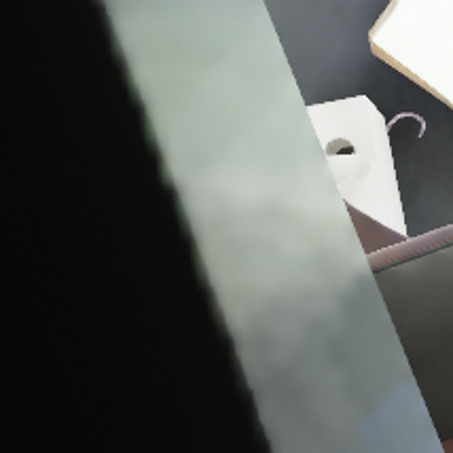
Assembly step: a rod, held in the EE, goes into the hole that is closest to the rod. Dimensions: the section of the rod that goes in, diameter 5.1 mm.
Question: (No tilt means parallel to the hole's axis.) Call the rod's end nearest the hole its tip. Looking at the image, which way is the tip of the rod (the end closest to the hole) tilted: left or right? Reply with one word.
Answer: left

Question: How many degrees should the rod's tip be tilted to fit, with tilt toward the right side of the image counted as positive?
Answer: 2°

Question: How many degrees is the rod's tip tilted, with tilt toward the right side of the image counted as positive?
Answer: -2°

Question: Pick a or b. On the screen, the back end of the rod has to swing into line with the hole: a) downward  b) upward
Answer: b

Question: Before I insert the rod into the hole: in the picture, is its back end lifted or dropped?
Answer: Dropped

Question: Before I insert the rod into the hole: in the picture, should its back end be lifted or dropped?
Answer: Lifted

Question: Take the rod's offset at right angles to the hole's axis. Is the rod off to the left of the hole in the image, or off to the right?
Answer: It's off to the right.

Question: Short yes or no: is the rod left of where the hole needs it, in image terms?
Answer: No

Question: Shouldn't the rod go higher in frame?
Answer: Yes

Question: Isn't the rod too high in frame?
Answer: No
